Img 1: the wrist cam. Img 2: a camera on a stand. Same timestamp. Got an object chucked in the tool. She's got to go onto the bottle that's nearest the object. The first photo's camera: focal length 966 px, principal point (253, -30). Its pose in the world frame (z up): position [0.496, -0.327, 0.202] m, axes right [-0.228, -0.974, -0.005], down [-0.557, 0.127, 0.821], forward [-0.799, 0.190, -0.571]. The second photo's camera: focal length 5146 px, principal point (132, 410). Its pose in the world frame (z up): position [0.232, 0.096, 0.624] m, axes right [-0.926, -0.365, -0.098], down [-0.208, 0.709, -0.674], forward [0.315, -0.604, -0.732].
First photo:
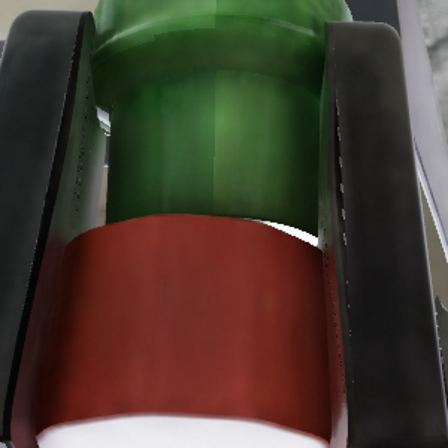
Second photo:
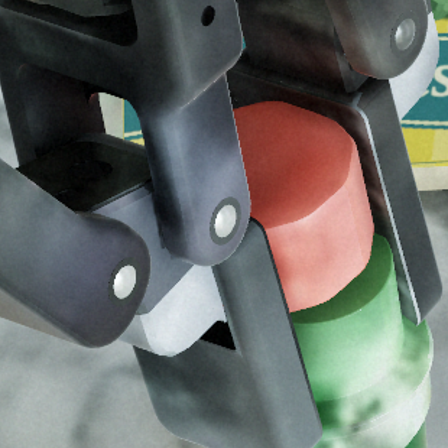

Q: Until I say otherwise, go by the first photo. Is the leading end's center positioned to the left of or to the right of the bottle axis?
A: Left
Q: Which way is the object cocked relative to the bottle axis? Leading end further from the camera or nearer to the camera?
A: Further
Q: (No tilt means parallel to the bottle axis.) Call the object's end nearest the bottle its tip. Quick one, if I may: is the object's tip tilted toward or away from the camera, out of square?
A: Away
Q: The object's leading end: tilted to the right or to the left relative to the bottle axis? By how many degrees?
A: 1° right
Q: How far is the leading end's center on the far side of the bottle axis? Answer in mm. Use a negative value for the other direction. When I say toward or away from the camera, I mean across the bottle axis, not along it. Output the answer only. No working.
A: -3.0
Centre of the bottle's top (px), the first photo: (218, 257)
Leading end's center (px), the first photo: (194, 274)
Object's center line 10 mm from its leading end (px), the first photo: (188, 397)
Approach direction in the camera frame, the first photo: [0.00, -0.82, 0.57]
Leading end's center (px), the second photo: (278, 250)
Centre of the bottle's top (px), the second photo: (309, 264)
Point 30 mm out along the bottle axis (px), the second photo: (290, 87)
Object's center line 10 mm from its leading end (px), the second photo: (265, 190)
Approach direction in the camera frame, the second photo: [0.10, 0.67, 0.73]
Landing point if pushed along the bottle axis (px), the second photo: (280, 264)
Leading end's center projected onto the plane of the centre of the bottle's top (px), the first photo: (196, 245)
